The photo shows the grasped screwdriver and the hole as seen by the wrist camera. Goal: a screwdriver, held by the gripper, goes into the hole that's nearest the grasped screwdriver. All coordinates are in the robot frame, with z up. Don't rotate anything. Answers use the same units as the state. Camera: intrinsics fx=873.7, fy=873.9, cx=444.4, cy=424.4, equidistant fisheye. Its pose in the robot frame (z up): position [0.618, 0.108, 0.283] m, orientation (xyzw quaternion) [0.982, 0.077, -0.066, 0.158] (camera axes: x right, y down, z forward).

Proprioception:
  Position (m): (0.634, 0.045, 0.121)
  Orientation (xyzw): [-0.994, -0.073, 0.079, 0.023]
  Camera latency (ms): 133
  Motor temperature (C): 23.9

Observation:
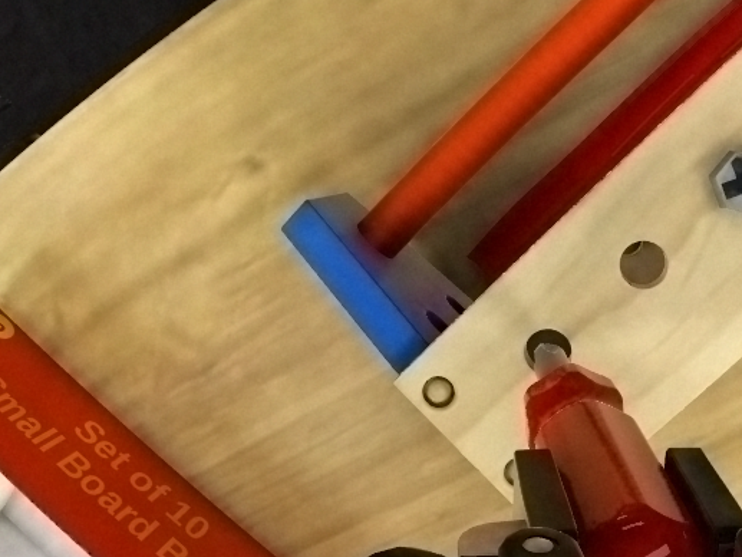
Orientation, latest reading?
[-0.994, -0.073, 0.079, 0.023]

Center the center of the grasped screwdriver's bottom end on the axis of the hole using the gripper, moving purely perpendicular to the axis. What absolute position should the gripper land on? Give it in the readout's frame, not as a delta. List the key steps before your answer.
Now at (0.634, 0.045, 0.121)
Move by (0.001, -0.003, 0.000)
x: 0.634 + 0.001 = 0.635
y: 0.045 - 0.003 = 0.042
z: 0.121 + 0.000 = 0.121
=> (0.635, 0.042, 0.121)
